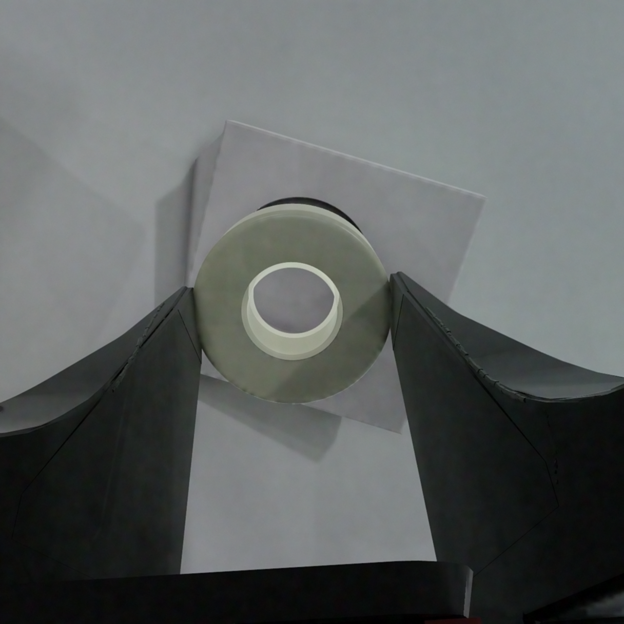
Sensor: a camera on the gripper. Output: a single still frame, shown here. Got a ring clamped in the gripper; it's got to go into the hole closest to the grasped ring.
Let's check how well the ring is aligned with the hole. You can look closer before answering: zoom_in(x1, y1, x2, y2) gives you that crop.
zoom_in(130, 150, 450, 470)
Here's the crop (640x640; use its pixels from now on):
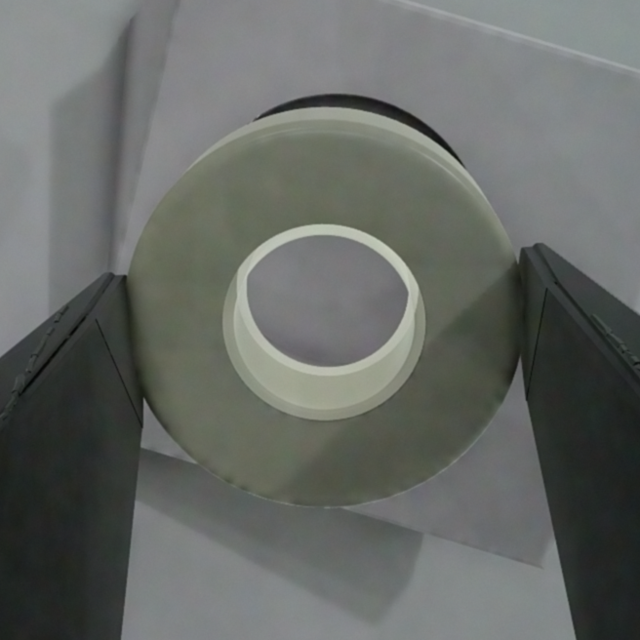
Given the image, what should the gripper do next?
Tilt the ring's tail end 6° to the left, pivoting on its leading end. Shift the ring 4.6 mm to the left and 5.2 mm toward the bottom of the picture. Then slide it straight in.
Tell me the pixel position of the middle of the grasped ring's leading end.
(327, 288)
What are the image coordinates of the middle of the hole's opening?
(337, 242)
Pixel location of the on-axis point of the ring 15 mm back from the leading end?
(324, 318)
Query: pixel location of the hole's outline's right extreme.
(485, 244)
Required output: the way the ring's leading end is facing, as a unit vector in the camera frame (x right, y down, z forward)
[0.00, -0.26, 0.97]
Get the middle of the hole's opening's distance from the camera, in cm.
21.6 cm
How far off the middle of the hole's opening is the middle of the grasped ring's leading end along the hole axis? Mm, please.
Hard to tell from nearly end-on: probably 49 to 72 mm. A look from the side would settle it.
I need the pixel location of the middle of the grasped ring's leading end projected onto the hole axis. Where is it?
(293, 325)
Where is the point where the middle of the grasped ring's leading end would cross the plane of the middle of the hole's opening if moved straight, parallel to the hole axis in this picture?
(364, 213)
